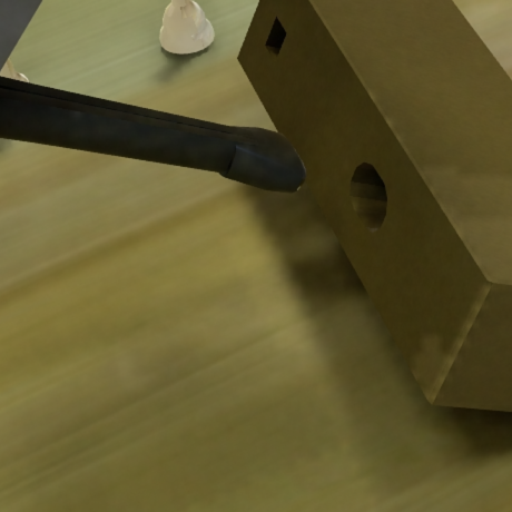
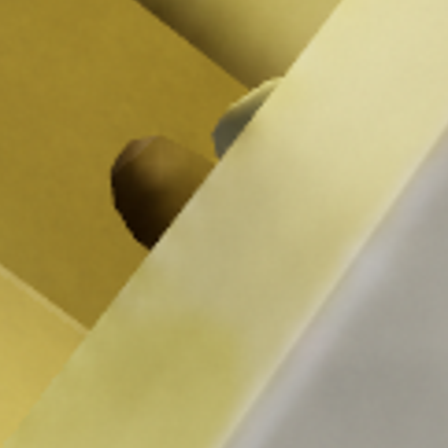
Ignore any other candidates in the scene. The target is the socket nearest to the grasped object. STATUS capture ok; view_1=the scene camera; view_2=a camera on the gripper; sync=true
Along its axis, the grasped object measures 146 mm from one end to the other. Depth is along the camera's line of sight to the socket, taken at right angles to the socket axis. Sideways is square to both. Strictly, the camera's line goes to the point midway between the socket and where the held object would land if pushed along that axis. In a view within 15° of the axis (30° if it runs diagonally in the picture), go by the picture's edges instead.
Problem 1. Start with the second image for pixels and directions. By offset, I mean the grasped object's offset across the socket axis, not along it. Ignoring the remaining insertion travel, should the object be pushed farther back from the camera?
Yes.
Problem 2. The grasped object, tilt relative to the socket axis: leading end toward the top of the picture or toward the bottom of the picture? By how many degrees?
0.3° up
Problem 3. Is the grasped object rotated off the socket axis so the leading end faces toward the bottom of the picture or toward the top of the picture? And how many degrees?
0.3° up
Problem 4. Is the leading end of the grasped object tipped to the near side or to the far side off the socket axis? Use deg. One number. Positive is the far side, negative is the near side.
1.1
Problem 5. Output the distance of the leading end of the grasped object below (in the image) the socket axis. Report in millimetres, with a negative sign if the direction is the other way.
2.0
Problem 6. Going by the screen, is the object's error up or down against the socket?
The error is down on the screen.
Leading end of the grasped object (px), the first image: x=295, y=164
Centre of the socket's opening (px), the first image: x=368, y=195
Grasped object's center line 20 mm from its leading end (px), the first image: x=184, y=144
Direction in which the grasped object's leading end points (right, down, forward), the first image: [0.84, 0.10, 0.54]
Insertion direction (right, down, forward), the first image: [0.84, 0.09, 0.53]
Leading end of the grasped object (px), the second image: x=290, y=188
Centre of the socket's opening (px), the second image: x=199, y=219
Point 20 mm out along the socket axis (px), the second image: x=336, y=115
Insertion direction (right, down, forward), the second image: [-0.53, 0.40, 0.75]
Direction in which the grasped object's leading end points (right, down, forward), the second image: [-0.52, 0.39, 0.76]
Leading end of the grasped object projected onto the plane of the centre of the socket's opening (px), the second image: x=191, y=260
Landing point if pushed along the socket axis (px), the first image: x=373, y=177
